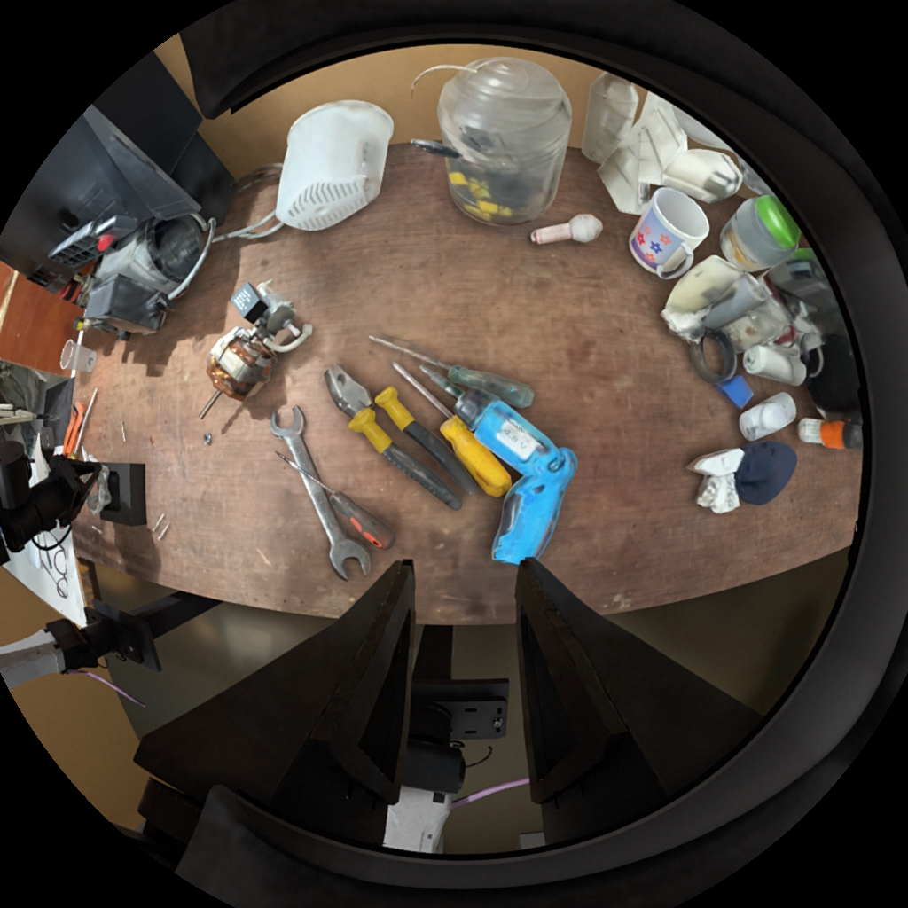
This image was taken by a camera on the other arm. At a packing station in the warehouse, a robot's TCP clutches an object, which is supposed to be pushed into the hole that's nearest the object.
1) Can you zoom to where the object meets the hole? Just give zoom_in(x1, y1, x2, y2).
zoom_in(60, 440, 160, 540)
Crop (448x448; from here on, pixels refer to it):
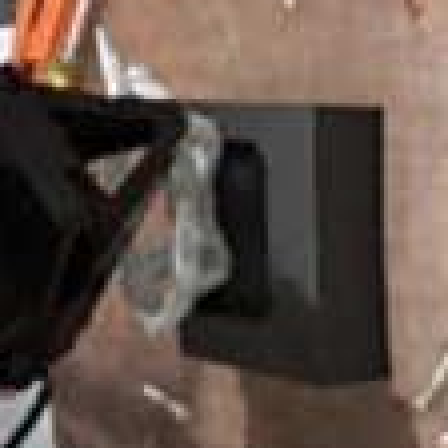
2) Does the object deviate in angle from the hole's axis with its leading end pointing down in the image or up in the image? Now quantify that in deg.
up, 3.3°
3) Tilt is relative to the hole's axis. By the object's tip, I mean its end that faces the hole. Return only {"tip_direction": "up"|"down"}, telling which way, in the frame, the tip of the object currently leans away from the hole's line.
{"tip_direction": "up"}
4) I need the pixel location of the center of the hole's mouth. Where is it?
[224, 230]
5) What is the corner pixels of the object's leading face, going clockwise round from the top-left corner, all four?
[168, 117], [221, 120], [233, 282], [179, 269]
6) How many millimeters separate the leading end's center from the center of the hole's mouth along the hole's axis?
7.6 mm
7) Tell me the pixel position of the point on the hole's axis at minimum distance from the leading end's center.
[210, 231]
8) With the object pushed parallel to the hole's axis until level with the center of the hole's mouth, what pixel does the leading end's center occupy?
[213, 197]
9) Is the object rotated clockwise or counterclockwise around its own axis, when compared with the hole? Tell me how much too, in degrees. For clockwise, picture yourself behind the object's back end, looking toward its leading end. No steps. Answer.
counterclockwise, 0.2°
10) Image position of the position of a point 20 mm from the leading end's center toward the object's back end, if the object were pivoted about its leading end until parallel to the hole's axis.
[159, 199]
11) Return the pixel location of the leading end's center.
[198, 197]
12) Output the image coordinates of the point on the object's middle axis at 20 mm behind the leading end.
[156, 202]
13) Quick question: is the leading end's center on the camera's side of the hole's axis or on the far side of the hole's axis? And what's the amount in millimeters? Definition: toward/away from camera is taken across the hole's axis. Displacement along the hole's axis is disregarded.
Hard to tell from this view: somewhere between 1.0 mm to the camera's side and 13.0 mm to the far side. A closer look or another angle would help.
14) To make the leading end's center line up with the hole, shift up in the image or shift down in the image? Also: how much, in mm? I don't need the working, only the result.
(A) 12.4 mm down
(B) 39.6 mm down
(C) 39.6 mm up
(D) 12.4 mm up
A
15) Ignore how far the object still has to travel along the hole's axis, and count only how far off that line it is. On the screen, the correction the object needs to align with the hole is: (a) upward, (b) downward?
(b) downward
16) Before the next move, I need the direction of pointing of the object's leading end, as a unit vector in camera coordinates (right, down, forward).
[0.15, -0.03, 0.99]
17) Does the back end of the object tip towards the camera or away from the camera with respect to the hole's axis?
away
